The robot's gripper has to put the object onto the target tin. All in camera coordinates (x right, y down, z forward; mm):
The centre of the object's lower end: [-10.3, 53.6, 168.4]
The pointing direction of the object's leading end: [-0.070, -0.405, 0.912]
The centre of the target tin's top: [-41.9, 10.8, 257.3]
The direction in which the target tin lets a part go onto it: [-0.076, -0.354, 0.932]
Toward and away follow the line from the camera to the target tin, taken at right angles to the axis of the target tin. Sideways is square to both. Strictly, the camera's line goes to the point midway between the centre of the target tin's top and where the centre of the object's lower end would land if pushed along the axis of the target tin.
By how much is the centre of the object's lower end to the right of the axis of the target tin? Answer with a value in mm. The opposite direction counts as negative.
24.8
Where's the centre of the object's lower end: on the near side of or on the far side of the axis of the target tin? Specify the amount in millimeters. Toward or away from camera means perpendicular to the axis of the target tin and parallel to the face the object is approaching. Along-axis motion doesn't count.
5.8 mm to the far side
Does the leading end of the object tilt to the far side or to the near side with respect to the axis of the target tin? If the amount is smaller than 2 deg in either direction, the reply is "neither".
Near side
